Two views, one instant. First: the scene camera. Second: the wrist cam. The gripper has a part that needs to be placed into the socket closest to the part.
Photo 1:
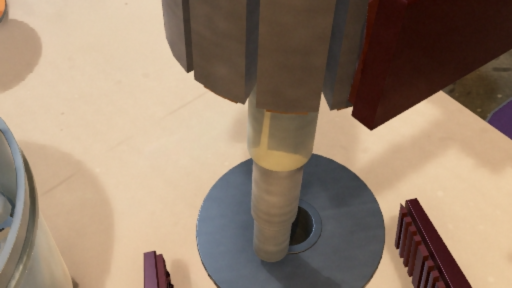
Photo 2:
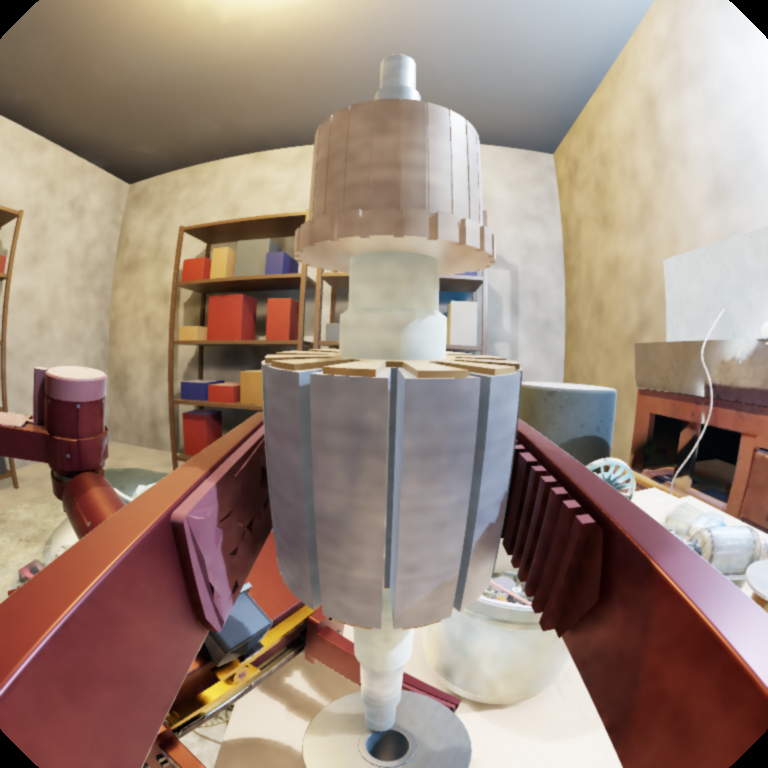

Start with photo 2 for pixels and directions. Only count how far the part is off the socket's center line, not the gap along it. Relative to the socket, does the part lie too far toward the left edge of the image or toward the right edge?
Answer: It lies too far toward the left edge.
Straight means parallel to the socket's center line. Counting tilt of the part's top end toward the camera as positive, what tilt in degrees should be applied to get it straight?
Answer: -5°
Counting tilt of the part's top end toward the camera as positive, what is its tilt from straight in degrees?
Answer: 5°
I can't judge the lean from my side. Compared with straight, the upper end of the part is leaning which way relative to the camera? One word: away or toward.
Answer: toward
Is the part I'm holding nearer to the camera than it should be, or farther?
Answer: It's farther than it should be.
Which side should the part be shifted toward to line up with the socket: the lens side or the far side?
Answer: the lens side
